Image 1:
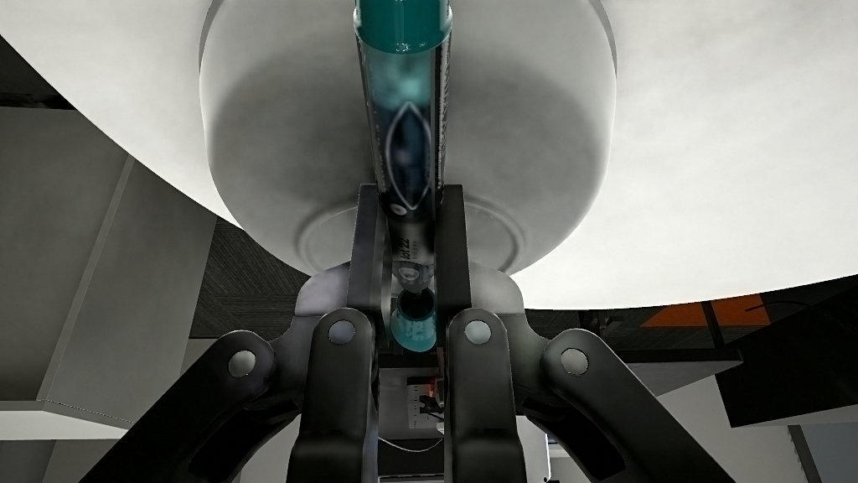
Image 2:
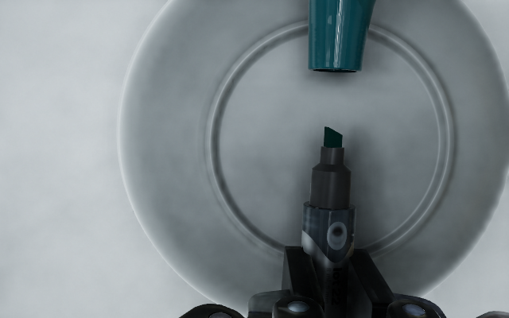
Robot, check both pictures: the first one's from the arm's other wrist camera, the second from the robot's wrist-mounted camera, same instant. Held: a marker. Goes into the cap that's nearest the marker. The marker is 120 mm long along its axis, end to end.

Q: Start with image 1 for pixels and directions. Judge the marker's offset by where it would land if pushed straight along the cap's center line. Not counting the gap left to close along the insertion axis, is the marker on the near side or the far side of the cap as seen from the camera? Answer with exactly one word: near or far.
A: near
